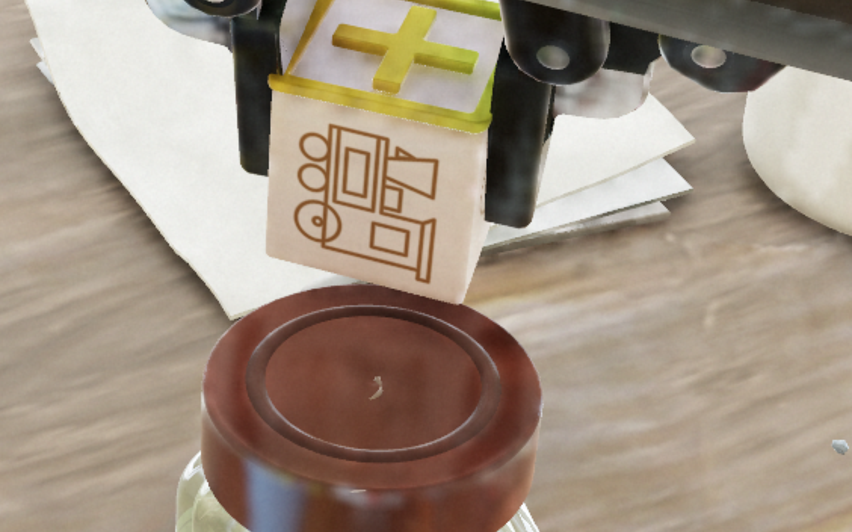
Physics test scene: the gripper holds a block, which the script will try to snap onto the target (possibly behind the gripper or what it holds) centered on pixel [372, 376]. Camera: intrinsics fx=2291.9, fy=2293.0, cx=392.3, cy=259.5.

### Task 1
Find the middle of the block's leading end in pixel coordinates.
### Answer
[387, 220]
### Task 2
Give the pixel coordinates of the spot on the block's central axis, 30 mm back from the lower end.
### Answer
[407, 43]
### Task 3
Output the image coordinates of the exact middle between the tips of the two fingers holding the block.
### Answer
[403, 143]
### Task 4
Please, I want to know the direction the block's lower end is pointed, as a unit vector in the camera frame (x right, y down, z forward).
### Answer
[-0.09, 0.77, 0.64]
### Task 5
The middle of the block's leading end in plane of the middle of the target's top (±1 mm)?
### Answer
No
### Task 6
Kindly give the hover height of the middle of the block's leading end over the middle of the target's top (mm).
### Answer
4.7 mm
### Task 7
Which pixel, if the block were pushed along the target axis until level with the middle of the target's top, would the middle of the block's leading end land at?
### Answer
[385, 248]
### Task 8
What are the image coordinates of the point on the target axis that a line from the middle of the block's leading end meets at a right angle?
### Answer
[374, 347]
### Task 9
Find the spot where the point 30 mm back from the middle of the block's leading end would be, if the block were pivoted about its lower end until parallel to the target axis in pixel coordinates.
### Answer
[402, 31]
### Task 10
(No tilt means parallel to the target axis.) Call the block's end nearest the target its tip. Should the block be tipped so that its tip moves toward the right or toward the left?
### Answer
Its tip should move toward the right.
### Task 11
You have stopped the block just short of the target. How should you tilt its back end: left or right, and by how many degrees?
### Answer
Left, 2°
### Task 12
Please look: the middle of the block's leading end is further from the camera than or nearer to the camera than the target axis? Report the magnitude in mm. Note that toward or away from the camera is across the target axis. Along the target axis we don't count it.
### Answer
Further, 30.3 mm
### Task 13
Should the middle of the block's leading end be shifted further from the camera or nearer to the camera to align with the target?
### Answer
Nearer
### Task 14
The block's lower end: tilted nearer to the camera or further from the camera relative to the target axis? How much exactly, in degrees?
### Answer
Further, 5 degrees
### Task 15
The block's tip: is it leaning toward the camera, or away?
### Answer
away
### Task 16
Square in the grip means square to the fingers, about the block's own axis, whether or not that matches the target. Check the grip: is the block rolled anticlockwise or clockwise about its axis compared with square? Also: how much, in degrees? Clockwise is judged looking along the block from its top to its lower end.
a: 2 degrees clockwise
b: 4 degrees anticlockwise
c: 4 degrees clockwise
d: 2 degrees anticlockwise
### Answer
a
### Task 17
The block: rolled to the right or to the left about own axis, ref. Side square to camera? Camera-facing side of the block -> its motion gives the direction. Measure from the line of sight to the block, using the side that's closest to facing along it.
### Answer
Left
